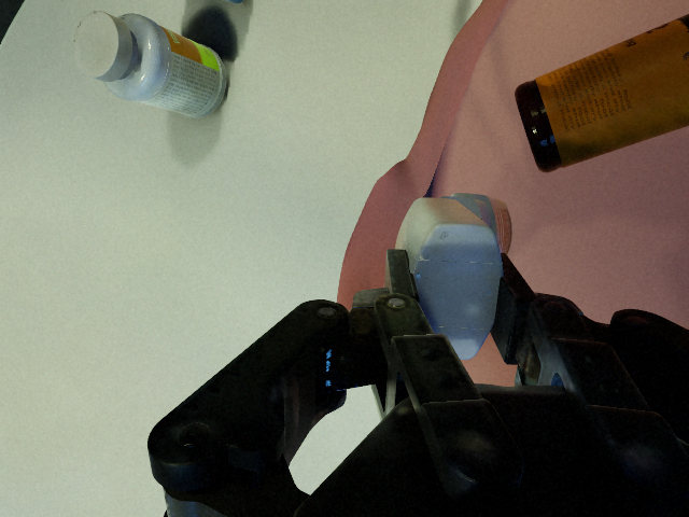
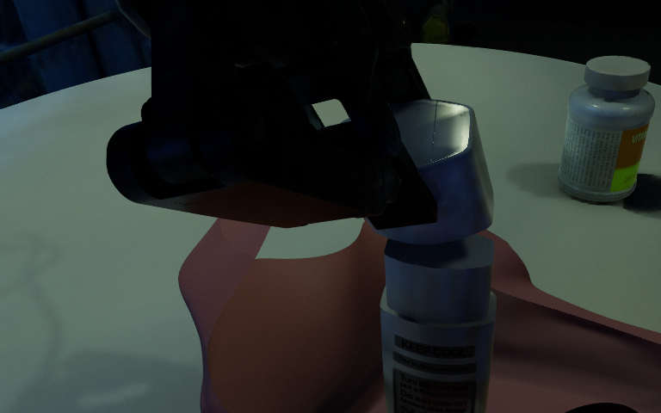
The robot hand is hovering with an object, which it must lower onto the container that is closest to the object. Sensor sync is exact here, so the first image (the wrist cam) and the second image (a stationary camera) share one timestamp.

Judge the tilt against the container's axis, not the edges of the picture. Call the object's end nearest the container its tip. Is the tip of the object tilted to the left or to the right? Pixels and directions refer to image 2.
The tip is tilted to the right.
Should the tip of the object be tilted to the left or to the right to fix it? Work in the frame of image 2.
The tip should be tilted to the left.
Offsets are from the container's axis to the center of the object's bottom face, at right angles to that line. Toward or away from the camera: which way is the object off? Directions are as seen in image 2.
Away from the camera
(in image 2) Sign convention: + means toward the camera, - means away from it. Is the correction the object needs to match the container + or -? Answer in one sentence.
The correction is +.
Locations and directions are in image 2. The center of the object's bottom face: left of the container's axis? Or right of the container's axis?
left
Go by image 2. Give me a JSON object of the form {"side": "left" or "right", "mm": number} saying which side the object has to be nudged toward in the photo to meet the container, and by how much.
{"side": "right", "mm": 3}
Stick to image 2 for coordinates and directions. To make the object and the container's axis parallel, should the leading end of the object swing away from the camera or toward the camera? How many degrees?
toward, 24°
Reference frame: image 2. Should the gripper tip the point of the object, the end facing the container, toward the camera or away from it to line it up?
Toward the camera
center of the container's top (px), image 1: (451, 244)
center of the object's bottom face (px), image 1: (431, 253)
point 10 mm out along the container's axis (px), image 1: (446, 245)
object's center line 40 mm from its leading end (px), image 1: (452, 290)
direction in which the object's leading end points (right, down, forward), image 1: [0.00, -0.31, 0.95]
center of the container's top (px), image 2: (438, 246)
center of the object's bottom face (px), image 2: (431, 209)
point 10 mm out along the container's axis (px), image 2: (439, 225)
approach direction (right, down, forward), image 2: [0.09, 0.84, 0.54]
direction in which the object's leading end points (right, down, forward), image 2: [0.37, 0.53, 0.76]
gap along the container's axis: 13 mm
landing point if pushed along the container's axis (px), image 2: (430, 238)
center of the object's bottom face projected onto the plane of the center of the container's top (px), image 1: (438, 251)
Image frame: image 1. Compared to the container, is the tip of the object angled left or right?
Left.
